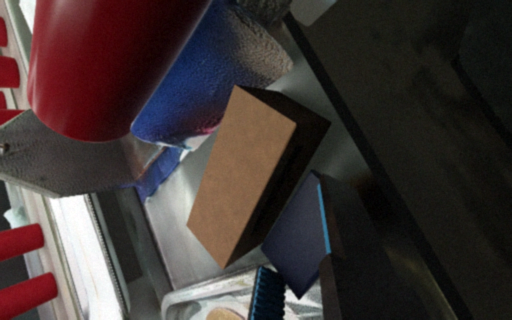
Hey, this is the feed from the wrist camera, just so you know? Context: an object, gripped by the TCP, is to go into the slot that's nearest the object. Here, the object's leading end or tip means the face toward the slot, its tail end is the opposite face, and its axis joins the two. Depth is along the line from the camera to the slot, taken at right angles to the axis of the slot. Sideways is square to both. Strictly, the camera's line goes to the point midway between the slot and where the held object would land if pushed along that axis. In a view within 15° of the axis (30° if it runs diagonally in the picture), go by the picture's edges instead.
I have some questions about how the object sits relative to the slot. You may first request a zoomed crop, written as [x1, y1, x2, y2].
[180, 90, 370, 280]
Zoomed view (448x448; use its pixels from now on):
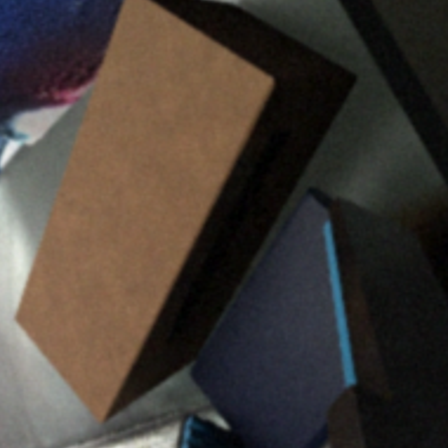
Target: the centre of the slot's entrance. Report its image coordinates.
[218, 250]
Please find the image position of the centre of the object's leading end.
[243, 289]
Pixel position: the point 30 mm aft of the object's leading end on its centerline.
[334, 391]
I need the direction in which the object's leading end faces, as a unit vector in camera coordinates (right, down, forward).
[-0.59, -0.61, 0.53]
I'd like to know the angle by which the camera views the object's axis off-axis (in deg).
71°
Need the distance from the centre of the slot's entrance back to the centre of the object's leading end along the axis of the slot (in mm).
8.7 mm
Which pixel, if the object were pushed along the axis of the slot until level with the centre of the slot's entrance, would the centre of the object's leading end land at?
[217, 266]
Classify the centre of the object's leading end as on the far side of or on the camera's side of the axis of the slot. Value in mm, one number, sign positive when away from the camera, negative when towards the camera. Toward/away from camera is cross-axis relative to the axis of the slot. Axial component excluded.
7.4
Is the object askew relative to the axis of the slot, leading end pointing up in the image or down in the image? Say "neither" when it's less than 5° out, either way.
up
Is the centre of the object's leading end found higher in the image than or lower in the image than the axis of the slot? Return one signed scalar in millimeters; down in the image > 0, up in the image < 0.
3.2
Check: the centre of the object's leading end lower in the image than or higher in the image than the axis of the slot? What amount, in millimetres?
lower, 3.2 mm
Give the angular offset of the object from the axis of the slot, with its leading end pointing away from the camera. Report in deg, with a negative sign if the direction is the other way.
5
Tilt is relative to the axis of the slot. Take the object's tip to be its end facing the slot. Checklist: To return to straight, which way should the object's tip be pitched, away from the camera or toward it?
The tip should be pitched 5° toward the camera.
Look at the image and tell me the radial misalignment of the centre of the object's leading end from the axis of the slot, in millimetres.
8.1 mm
